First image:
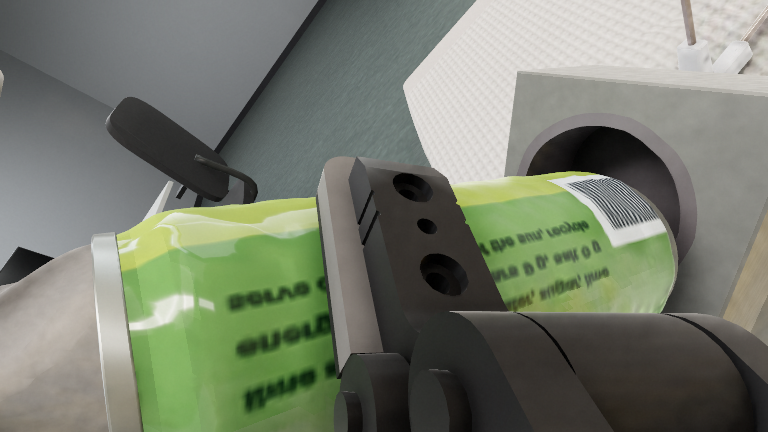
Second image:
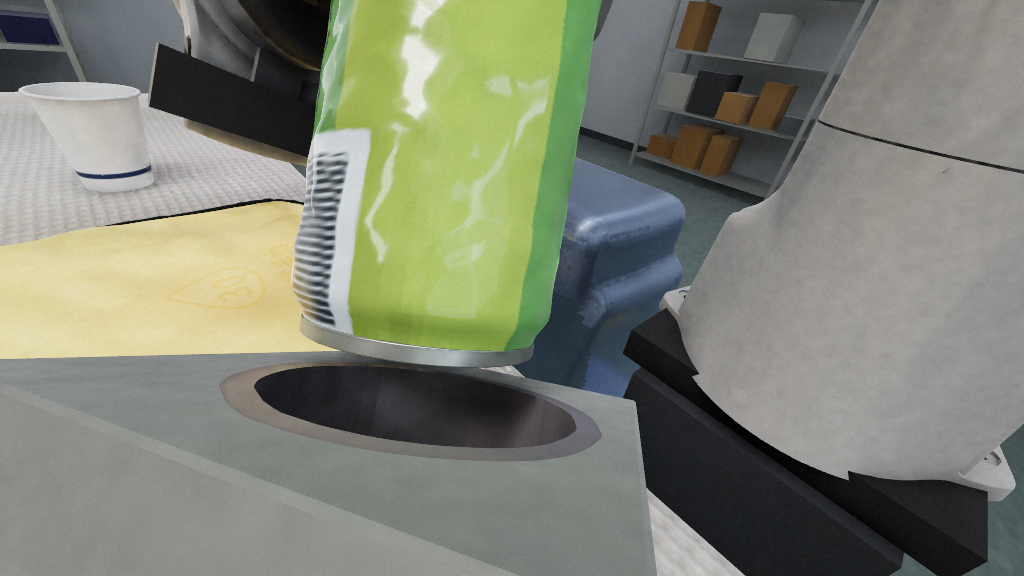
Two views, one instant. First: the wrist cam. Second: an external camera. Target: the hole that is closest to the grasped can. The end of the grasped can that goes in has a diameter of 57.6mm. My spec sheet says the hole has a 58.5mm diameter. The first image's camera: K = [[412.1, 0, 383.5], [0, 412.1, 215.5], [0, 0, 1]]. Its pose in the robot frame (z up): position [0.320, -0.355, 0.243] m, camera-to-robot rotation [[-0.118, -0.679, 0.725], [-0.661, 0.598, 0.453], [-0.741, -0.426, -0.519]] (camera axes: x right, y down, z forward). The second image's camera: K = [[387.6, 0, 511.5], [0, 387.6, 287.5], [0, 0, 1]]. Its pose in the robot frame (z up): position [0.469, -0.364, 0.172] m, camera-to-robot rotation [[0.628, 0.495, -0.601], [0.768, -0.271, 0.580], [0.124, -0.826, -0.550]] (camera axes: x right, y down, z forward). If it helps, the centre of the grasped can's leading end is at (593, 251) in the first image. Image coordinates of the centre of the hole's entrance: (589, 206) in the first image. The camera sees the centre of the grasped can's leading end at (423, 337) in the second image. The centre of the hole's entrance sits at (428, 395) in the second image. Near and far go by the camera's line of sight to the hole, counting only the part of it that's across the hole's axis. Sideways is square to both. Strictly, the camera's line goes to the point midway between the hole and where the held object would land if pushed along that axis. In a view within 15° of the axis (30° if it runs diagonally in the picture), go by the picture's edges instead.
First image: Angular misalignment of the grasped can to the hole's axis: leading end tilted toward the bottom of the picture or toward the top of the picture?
Down
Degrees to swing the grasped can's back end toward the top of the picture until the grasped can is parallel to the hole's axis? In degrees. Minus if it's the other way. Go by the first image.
-6
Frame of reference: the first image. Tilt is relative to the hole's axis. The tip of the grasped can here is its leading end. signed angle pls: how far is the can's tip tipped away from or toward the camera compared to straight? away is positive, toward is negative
+4°
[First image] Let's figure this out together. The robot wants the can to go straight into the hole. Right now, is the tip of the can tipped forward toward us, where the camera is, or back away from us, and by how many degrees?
Back away from us, 4 degrees.
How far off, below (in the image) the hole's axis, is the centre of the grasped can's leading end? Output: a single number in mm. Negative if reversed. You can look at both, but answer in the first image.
15
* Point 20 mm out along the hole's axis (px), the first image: (556, 218)
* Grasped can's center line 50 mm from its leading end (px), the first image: (494, 280)
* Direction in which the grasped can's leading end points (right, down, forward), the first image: [0.83, -0.12, 0.54]
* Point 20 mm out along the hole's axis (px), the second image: (447, 295)
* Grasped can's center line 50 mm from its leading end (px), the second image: (455, 125)
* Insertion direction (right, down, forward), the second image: [-0.16, 0.98, -0.09]
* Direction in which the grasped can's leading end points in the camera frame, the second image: [-0.16, 0.99, 0.03]
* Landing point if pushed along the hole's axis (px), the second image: (415, 379)
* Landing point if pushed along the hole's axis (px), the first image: (608, 244)
